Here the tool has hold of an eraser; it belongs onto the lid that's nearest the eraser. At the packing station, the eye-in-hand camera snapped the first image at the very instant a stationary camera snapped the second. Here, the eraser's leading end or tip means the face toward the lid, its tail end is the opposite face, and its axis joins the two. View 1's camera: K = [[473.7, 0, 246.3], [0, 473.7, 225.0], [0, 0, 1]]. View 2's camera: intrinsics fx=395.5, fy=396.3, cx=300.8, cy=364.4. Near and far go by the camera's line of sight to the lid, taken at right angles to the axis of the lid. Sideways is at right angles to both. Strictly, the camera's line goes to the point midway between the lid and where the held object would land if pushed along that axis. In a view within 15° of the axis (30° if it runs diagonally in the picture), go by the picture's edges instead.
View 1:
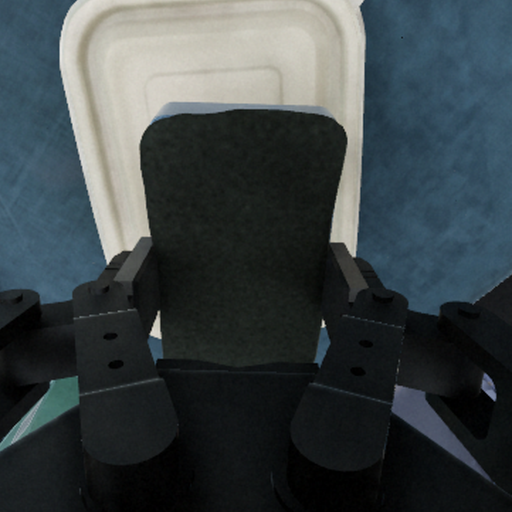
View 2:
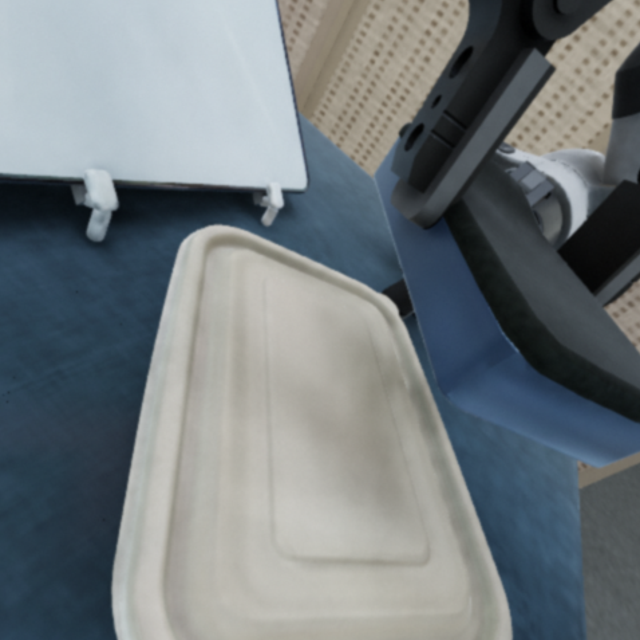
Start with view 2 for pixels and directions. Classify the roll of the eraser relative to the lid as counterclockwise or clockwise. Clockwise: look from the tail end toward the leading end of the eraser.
clockwise

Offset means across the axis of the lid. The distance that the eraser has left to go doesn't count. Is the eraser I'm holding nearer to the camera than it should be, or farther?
It's farther than it should be.
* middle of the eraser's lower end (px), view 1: (242, 252)
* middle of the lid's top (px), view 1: (222, 199)
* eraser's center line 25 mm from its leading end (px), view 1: (241, 297)
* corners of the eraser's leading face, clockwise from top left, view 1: (156, 99), (335, 105), (303, 363), (174, 360)
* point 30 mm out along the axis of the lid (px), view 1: (218, 231)
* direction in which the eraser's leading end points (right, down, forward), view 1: [0.00, -0.50, 0.87]
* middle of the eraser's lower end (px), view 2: (461, 289)
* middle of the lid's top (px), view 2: (336, 393)
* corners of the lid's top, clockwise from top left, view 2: (262, 270), (367, 313), (440, 567), (273, 554)
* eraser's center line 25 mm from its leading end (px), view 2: (534, 222)
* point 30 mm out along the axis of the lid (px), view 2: (387, 341)
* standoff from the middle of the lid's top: 54 mm
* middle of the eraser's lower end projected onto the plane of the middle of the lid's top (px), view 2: (357, 389)
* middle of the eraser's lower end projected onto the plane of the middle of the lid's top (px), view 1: (245, 188)

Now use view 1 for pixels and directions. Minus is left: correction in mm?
-10 mm

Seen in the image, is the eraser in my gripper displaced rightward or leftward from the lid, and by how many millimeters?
Rightward, 10 mm

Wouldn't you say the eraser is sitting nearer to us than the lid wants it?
Yes
